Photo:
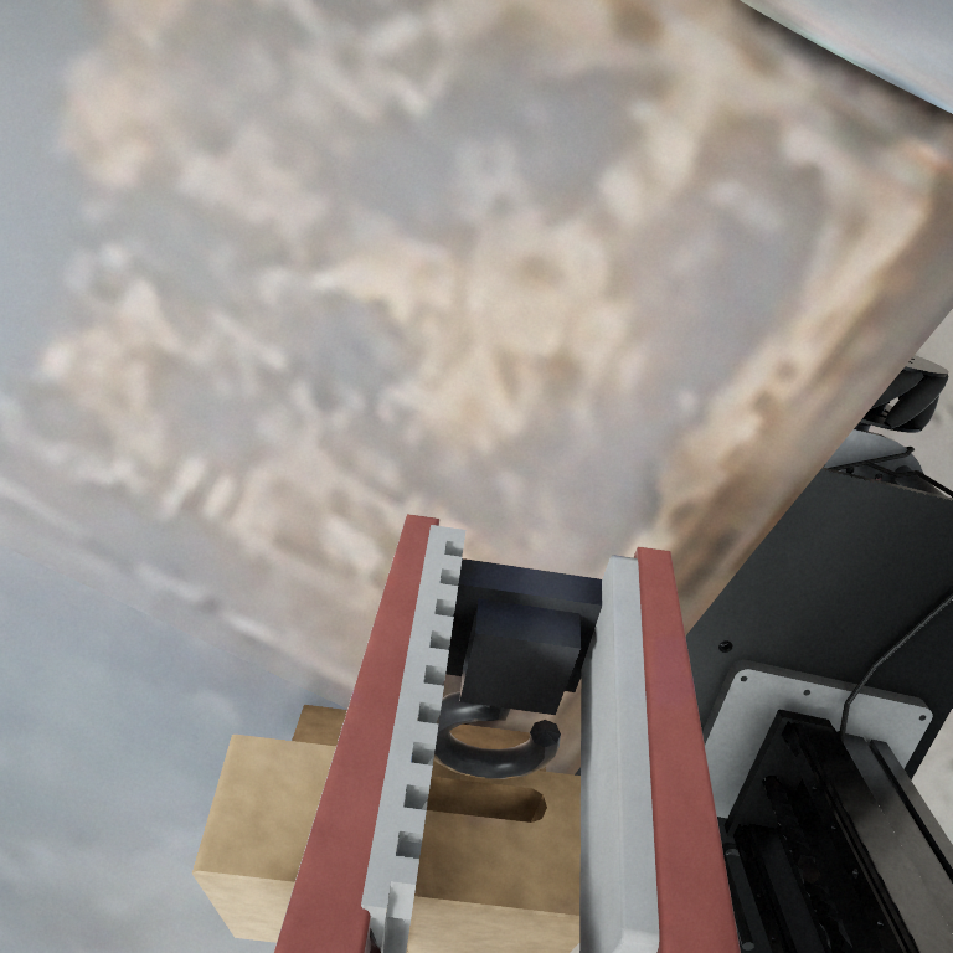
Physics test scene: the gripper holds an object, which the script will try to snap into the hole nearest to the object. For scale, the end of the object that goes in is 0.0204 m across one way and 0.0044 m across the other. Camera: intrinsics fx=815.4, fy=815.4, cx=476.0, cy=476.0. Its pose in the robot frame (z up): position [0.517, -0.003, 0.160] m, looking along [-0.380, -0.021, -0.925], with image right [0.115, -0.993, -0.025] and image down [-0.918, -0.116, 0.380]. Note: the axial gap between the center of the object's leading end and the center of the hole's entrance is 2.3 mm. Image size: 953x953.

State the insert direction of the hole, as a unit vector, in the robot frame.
[-0.89, 0.00, -0.46]
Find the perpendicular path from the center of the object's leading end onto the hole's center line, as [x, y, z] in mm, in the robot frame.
[-1.6, -0.3, 3.1]
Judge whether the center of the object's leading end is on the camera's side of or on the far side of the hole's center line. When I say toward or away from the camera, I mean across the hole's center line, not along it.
Far side
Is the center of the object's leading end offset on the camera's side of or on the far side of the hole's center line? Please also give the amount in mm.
3.3 mm to the far side
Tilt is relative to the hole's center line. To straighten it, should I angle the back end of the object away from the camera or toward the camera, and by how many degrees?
Toward the camera, 8 degrees
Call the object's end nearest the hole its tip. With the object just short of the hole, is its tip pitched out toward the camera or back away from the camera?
Out toward the camera
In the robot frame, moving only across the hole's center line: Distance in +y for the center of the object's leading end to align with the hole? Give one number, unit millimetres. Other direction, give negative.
-0.3
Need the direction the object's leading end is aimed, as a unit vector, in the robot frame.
[-0.94, 0.04, -0.34]
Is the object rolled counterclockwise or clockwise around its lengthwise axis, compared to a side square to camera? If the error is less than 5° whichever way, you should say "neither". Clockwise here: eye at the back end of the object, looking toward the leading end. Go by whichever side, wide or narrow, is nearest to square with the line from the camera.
Counterclockwise
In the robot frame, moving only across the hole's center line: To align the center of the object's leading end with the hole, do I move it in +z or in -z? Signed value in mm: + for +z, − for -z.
3.1
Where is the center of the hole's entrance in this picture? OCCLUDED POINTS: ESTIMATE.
(478, 798)
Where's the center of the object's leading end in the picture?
(479, 770)
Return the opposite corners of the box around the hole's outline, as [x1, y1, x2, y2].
[408, 775, 547, 822]
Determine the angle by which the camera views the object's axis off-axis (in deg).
29
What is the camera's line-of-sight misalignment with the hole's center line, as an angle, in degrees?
19
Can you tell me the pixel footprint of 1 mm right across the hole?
6.7
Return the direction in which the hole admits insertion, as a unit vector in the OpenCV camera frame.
[-0.09, 0.64, 0.77]
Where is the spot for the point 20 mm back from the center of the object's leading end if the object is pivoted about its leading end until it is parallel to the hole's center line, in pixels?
(493, 716)
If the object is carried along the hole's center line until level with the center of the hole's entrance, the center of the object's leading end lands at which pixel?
(477, 775)
